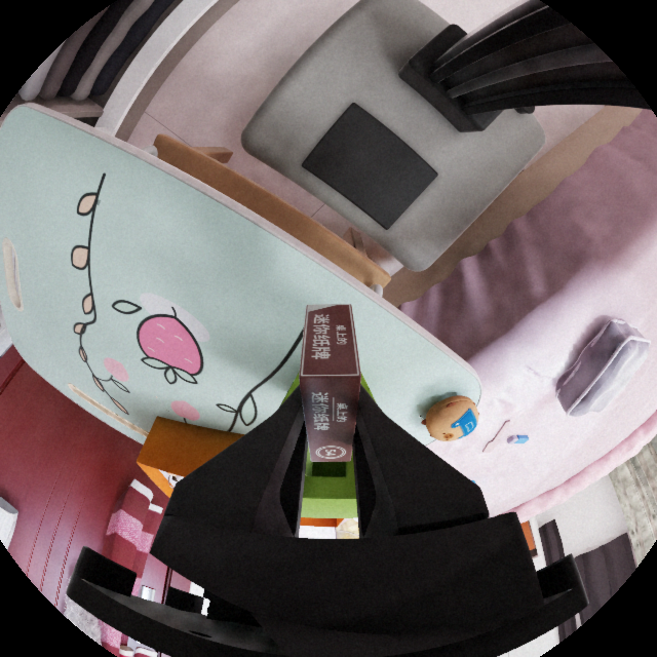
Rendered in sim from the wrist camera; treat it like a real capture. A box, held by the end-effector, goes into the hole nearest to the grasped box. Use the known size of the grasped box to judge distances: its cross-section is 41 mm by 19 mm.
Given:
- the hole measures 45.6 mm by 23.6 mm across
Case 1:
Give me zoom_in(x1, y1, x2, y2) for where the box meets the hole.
zoom_in(180, 280, 450, 550)
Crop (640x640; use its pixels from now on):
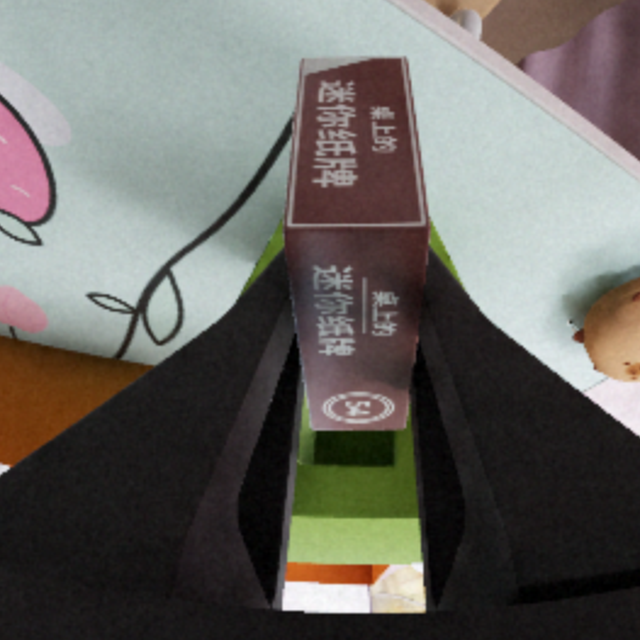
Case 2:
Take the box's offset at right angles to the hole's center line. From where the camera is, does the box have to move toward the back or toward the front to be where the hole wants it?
back
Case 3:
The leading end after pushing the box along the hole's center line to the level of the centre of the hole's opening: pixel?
[359, 402]
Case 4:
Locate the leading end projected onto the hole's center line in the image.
[346, 329]
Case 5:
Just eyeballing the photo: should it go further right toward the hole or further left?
It should go further left.
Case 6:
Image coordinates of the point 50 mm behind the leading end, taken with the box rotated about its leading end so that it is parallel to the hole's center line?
[349, 179]
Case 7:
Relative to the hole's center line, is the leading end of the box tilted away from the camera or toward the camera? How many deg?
Away, 1 deg
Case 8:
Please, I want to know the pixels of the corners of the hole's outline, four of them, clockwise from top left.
[310, 314], [395, 314], [397, 466], [297, 464]
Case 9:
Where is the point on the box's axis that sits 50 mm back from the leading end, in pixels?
[355, 183]
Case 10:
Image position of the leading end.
[357, 347]
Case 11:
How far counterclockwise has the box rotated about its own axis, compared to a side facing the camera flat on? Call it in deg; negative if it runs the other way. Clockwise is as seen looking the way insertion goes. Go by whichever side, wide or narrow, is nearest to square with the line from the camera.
0
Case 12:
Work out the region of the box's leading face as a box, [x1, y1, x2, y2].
[311, 274, 406, 431]
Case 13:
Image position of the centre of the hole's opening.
[350, 385]
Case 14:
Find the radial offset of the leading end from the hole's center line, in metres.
0.0055 m
